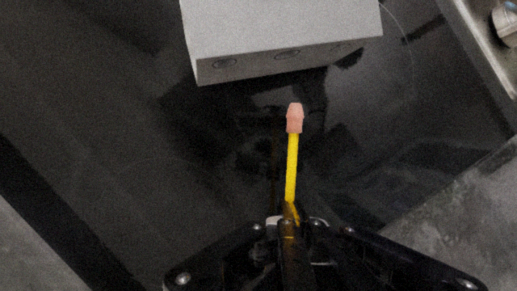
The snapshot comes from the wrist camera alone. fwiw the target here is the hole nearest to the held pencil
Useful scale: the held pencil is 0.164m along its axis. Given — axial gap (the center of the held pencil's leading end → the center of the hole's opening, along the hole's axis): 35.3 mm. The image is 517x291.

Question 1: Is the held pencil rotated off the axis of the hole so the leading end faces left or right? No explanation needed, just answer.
right

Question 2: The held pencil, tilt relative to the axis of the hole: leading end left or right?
right
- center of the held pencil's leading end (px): (295, 102)
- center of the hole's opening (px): (286, 54)
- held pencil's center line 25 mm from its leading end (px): (293, 136)
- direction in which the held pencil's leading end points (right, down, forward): [0.04, -0.99, -0.16]
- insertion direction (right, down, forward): [-0.22, -0.97, -0.11]
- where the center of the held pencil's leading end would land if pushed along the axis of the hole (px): (286, 55)
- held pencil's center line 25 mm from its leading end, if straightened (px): (302, 135)
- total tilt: 15°
